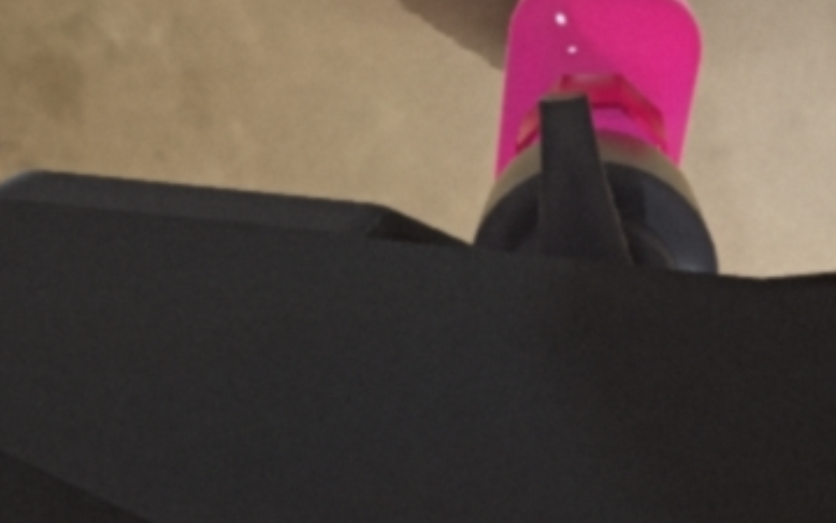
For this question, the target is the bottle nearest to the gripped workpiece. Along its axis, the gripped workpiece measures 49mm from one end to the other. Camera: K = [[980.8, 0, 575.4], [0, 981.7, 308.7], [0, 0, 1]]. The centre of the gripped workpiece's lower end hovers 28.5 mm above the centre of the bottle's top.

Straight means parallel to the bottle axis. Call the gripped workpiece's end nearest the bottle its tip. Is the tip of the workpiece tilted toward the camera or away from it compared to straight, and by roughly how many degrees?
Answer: Away from the camera, 6°

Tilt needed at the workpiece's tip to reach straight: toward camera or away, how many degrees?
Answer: Toward, 6°

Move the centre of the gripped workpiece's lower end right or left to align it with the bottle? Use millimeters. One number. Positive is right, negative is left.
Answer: 0
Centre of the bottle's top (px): (592, 175)
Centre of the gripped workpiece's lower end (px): (591, 238)
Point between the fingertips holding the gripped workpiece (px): (595, 331)
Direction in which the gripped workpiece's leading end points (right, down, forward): [0.00, -0.38, 0.93]
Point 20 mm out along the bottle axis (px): (590, 217)
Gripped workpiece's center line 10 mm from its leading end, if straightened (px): (590, 265)
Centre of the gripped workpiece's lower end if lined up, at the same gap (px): (589, 238)
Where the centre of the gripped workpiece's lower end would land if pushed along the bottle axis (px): (594, 175)
